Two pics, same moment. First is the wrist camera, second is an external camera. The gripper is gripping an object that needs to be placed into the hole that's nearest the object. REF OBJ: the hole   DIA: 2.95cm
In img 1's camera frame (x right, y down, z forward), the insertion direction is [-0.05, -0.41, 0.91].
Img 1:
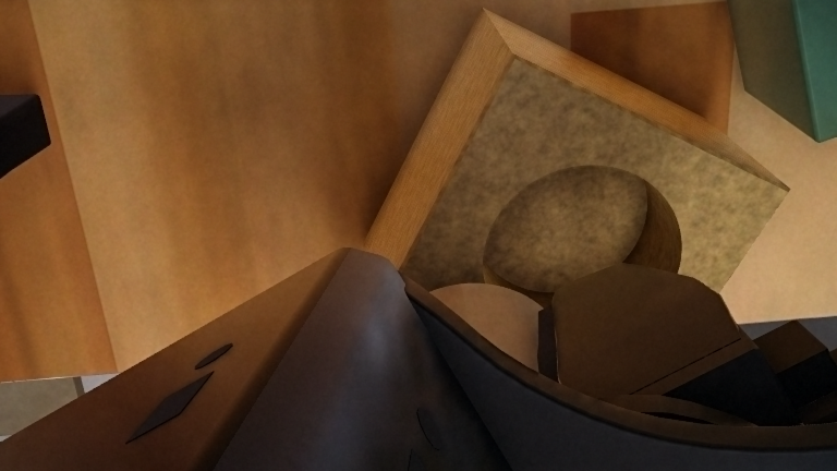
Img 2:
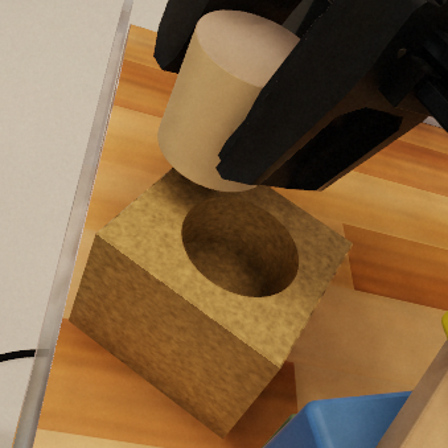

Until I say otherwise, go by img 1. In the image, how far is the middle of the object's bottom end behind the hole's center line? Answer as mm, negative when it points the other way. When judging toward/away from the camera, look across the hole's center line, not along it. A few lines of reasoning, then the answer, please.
Img 1: leading end at (469, 372), hole at (582, 259)
Img 2: leading end at (213, 149), hole at (241, 244)
Let g be the gap along the axis, d the offset away from img 1's camera, and s the offset to the right in img 1
s ≈ -20.5 mm
In img 1 it looks 7.2 mm out along the axis: 0.48 g + 0.87 d + 0.14 s = 7.2
In img 2 it looks 16.4 mm out along the axis: 0.7 g - 0.44 d - 0.56 s = 16.4
Solving: g = 10.6 mm, d = 5.7 mm
So: +5.7

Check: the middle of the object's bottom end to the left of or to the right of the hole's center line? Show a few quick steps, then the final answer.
Leading end at (469, 372), hole at (582, 259)
Gap along the axis ≈ 10.6 mm
Pushed straight in, it lands at (462, 334)
Its miss has a component of 137.6 px to the left
Scale that way ≈ 6.72 px/mm
Offset = 137.6 / 6.72 = 20.5 mm
So: Left
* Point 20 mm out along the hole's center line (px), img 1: (617, 327)
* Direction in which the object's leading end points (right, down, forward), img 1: [-0.04, -0.40, 0.92]
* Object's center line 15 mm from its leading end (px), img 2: (235, 101)
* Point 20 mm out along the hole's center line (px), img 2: (274, 187)
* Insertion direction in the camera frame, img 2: [-0.33, 0.68, 0.66]
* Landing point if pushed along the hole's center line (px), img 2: (200, 179)

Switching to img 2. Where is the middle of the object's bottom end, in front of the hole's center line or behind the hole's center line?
Behind

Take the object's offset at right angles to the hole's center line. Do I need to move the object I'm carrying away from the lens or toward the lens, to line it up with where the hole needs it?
I need to move it toward the lens.
